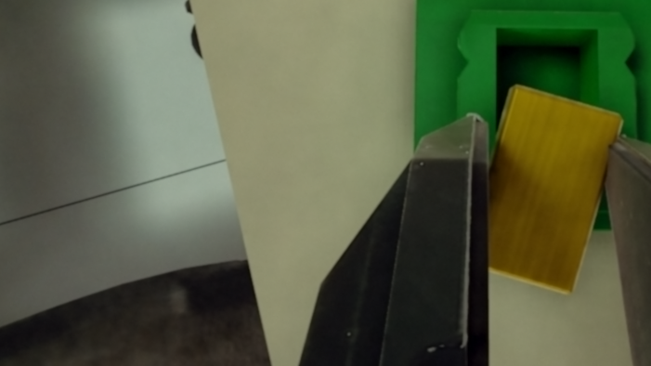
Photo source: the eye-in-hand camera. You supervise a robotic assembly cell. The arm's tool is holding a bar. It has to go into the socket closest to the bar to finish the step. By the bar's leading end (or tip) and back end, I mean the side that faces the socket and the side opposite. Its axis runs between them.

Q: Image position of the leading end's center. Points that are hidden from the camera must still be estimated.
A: (537, 177)

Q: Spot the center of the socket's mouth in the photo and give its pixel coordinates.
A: (547, 108)

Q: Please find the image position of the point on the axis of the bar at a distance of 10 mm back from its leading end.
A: (541, 186)

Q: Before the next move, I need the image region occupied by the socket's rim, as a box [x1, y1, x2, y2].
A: [495, 26, 601, 192]

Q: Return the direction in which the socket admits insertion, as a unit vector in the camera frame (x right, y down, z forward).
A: [-0.05, 0.14, 0.99]

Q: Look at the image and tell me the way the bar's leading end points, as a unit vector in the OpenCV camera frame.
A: [0.02, 0.01, 1.00]

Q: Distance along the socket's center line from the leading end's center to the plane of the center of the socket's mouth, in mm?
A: Can't tell exactly from nearly end-on: probably 0 to 13 mm. A side view would help.

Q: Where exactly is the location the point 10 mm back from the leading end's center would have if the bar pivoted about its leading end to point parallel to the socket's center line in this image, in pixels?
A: (546, 176)

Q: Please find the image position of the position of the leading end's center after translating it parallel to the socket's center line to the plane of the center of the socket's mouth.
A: (532, 177)

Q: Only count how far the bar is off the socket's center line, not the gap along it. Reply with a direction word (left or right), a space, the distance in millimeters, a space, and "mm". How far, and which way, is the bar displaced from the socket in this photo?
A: left 2.7 mm

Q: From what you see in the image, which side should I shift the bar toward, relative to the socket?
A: The right

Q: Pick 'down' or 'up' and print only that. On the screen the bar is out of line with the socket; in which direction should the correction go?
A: up

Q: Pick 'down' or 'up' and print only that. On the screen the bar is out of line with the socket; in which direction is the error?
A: down

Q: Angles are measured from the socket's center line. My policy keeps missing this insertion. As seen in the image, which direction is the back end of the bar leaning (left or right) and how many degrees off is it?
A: Left, 4 degrees

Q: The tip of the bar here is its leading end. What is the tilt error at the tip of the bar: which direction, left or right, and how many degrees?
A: Right, 4°

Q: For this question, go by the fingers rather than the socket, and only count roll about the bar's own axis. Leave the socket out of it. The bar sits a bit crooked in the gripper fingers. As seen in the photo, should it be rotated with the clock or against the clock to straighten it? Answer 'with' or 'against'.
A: against

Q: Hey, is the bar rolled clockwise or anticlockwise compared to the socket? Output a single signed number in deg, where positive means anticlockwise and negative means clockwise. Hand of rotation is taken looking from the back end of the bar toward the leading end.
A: -16

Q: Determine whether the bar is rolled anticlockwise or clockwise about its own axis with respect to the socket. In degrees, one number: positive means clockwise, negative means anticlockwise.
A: 16

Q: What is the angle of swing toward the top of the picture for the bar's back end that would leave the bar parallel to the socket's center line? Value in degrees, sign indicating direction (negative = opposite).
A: 8

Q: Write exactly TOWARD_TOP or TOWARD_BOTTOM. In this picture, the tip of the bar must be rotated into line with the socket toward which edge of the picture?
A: TOWARD_BOTTOM

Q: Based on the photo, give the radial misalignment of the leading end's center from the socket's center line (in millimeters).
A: 11.7
